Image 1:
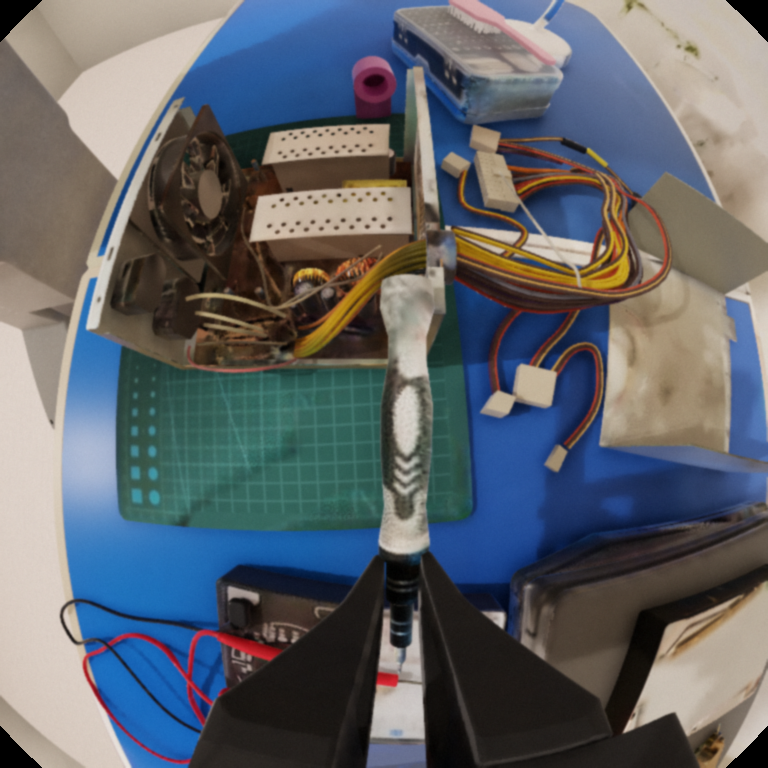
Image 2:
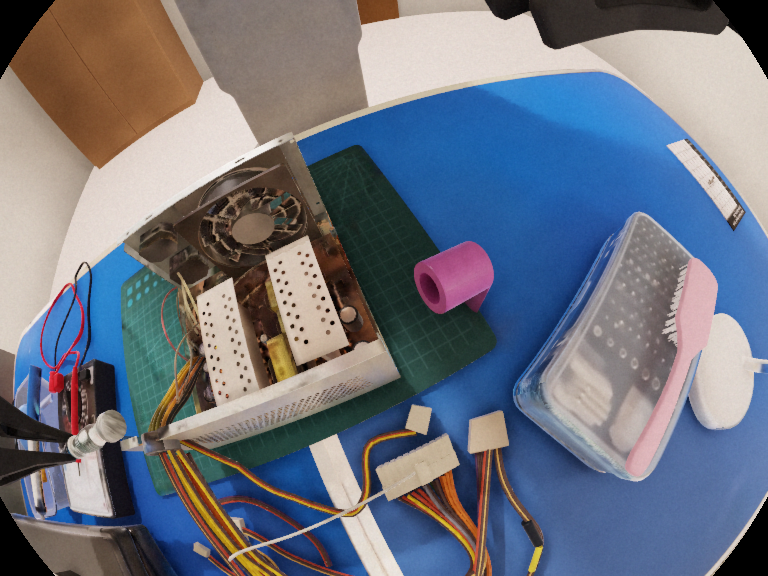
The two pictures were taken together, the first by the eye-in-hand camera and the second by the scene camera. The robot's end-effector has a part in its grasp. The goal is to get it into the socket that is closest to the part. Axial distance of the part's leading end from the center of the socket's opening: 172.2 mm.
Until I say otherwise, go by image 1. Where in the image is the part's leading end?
(407, 280)

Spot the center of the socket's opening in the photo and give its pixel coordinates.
(375, 85)

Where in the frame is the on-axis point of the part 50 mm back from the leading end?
(405, 450)

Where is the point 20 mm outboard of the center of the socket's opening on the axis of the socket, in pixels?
(377, 95)

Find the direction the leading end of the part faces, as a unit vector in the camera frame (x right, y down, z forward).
[0.01, -1.00, -0.02]

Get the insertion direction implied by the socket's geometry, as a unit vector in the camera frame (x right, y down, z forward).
[-0.10, -0.92, 0.38]

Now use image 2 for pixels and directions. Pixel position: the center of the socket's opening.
(429, 288)

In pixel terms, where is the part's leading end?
(114, 424)

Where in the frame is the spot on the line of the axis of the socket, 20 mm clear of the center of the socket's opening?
(393, 306)

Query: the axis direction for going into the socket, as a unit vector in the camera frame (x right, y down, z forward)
[0.87, -0.40, 0.30]

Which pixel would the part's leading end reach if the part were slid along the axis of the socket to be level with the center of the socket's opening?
(425, 280)

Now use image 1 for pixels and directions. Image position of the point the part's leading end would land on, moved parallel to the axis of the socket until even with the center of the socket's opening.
(368, 83)

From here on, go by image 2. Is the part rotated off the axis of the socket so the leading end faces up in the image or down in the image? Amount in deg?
Up, 2°

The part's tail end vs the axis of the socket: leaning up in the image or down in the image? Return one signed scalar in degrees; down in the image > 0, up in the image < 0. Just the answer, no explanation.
2

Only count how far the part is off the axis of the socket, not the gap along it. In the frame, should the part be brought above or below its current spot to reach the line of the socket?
Below

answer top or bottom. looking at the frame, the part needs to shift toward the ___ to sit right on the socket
bottom

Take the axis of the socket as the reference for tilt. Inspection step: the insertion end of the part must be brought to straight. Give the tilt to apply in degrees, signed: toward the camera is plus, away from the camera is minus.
-24°

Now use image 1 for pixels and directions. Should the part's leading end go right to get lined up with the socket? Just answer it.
Yes

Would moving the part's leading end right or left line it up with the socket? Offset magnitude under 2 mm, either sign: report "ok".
Right

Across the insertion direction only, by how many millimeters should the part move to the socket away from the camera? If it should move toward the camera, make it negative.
+2.5 mm
